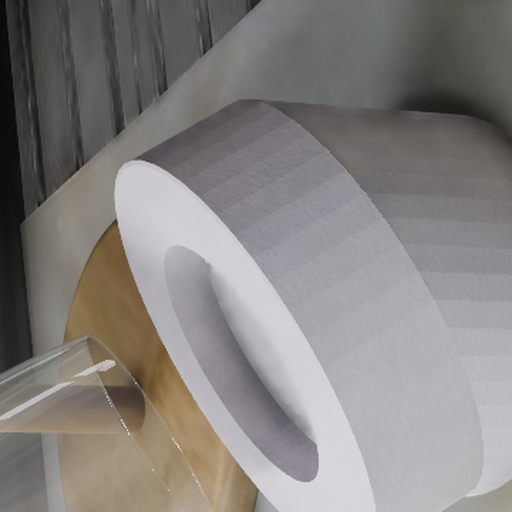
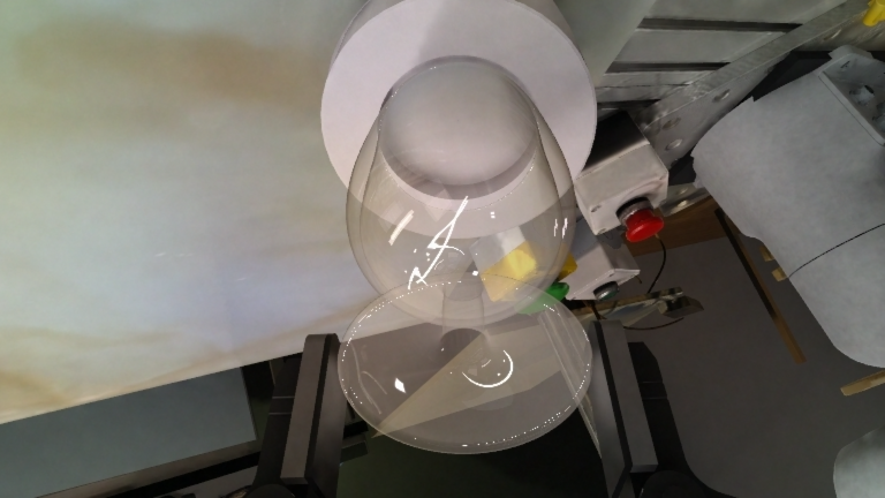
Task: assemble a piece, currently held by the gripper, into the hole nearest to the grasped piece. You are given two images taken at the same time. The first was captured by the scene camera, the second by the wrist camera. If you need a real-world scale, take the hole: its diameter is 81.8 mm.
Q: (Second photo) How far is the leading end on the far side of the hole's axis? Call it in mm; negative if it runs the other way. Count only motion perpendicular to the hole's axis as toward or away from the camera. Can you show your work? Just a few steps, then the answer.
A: The second photo: leading end at (458, 143), hole at (458, 134)
The first photo: leading end at (152, 436), hole at (239, 364)
Let g be the gap along the axis, d the offset away from the second photo's camera, and s the offset to the right in the second photo
s ≈ 0.2 mm
In the second photo it looks 4.0 mm out along the axis: 0.49 g + 0.87 d = 4.0
In the first photo it looks 33.6 mm out along the axis: 0.96 g - 0.25 d + 0.1 s = 33.6
Solving: g = 31.5 mm, d = -13.2 mm
=> -13.2
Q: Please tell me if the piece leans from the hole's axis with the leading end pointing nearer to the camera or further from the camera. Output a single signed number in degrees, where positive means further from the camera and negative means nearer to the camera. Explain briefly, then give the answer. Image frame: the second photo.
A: If it were straight, the piece would be seen about 30° from end-on
It's seen about 25° from end-on
Its rear end leans 30 - 25 = 5° nearer to the camera, so its leading end points further from the camera
=> 5
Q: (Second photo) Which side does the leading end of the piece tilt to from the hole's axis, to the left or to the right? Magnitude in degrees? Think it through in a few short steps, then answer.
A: Leading end at (458, 143)
50 mm back along its center line: (459, 200)
If it were straight, that would be at (458, 210)
The difference has a component of 1.0 px to the right
At about 2.62 px/mm, that's 1.0 / 2.62 = 0.4 mm
Its rear end leans asin(0.4 / 50) = 0° that way
=> 0°
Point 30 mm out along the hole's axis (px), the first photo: (156, 415)
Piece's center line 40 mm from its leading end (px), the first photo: (39, 508)
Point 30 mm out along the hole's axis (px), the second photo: (458, 166)
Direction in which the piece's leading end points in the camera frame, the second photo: [0.01, -0.58, 0.81]
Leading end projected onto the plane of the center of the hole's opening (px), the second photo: (458, 110)
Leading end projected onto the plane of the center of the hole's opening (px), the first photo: (238, 383)
